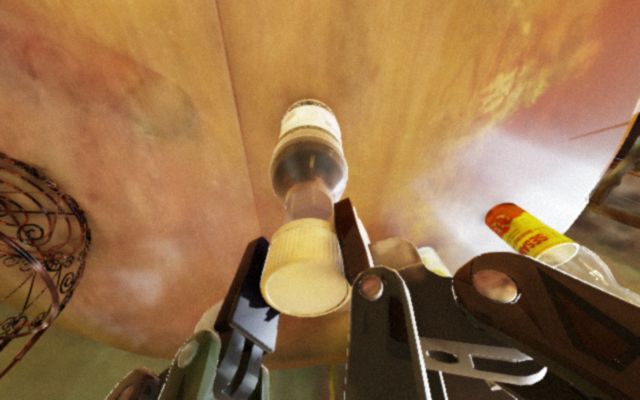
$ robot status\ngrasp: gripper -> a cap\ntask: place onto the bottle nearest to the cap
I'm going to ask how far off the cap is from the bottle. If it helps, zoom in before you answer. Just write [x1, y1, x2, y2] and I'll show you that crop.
[200, 160, 360, 320]
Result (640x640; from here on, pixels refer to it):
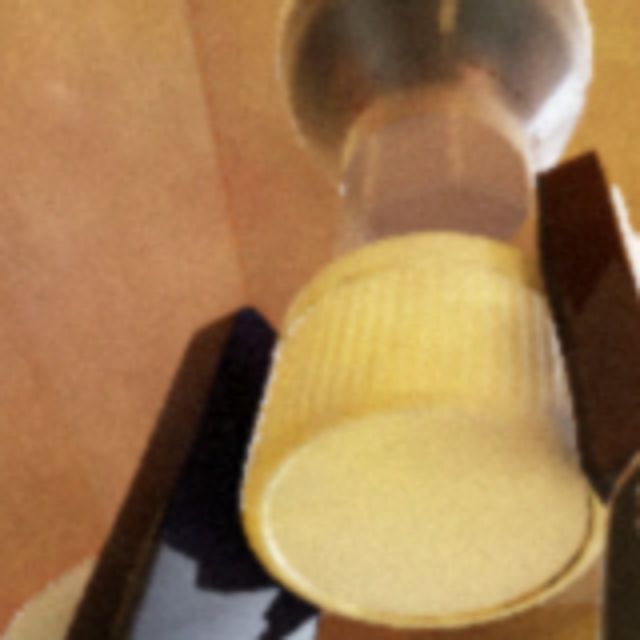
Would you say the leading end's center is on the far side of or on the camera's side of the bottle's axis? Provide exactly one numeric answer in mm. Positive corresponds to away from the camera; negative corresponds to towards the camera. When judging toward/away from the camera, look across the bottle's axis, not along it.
+1.9
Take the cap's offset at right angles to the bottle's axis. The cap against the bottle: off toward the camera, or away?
away
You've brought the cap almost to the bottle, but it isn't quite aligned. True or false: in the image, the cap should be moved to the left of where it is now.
False
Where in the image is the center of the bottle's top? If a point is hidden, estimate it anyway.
(450, 274)
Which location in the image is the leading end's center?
(437, 360)
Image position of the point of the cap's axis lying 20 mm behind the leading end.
(435, 530)
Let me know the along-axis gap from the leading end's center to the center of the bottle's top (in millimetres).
11.7 mm
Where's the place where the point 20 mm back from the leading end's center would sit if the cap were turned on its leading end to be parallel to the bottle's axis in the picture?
(439, 533)
